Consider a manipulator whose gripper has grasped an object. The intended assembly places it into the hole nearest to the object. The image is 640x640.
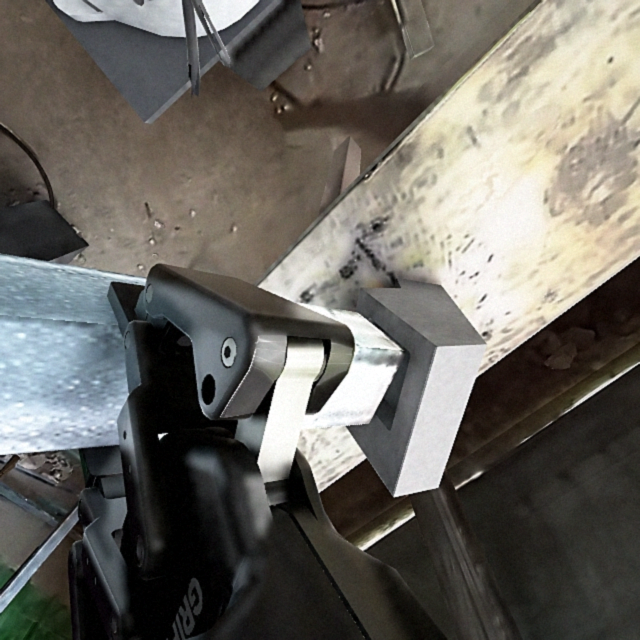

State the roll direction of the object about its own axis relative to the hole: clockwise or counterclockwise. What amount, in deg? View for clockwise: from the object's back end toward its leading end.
clockwise, 4°

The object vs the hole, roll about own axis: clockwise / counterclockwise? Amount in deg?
clockwise, 4°

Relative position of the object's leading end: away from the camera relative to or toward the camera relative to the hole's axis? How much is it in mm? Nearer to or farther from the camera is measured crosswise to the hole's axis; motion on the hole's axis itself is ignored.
toward, 1.4 mm

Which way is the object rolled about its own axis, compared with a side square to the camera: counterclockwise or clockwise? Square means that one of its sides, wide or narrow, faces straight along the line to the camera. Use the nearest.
clockwise

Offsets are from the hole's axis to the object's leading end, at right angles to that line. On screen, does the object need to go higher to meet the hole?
No

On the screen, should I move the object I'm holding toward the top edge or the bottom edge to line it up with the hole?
bottom

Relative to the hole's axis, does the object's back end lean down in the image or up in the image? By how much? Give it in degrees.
up, 4°

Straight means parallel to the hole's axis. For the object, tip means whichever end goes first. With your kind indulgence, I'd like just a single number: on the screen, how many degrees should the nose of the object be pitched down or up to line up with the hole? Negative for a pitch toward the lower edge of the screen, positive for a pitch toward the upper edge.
+4°

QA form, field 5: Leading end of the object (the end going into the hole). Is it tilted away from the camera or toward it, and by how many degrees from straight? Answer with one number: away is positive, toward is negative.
18°
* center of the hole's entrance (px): (379, 372)
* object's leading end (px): (361, 366)
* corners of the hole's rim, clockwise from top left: (368, 316), (411, 353), (390, 432), (353, 387)
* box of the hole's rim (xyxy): [353, 316, 411, 432]
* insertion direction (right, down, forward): [0.92, -0.01, 0.40]
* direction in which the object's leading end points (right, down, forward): [0.75, 0.10, 0.65]
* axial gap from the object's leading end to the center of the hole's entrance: 13.4 mm
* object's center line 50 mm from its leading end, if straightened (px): (286, 371)
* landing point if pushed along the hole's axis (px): (379, 365)
